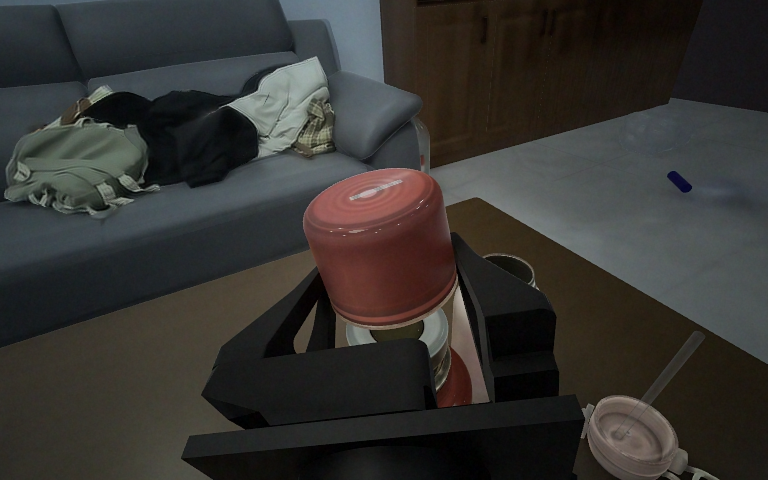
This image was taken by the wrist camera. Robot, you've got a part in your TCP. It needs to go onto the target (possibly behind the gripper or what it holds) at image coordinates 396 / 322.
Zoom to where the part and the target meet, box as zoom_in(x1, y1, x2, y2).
zoom_in(290, 130, 540, 380)
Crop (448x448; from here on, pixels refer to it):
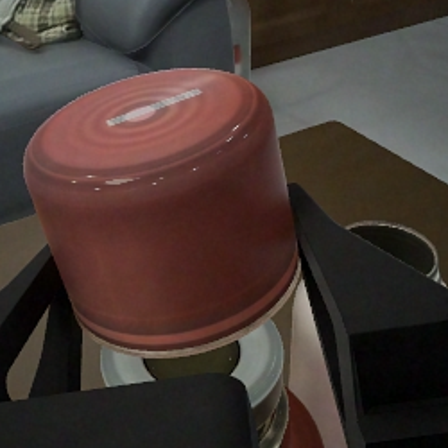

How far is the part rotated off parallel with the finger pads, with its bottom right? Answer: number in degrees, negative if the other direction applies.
0

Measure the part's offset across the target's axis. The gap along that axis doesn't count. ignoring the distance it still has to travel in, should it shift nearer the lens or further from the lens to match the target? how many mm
nearer the lens, 10 mm

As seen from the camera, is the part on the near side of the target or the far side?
far

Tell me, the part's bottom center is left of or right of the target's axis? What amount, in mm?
left, 1 mm

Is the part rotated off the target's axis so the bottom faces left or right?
right

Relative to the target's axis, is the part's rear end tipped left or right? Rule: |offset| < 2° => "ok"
left

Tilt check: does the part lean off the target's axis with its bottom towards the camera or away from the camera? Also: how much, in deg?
towards, 1°
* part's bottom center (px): (184, 272)
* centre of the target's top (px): (191, 344)
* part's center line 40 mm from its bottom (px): (149, 146)
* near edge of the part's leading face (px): (188, 356)
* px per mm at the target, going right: 3.6
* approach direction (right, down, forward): [0.06, 0.84, 0.54]
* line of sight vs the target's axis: 44°
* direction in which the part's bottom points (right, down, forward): [0.22, 0.83, 0.52]
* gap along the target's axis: 18 mm
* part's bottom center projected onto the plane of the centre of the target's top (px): (187, 319)
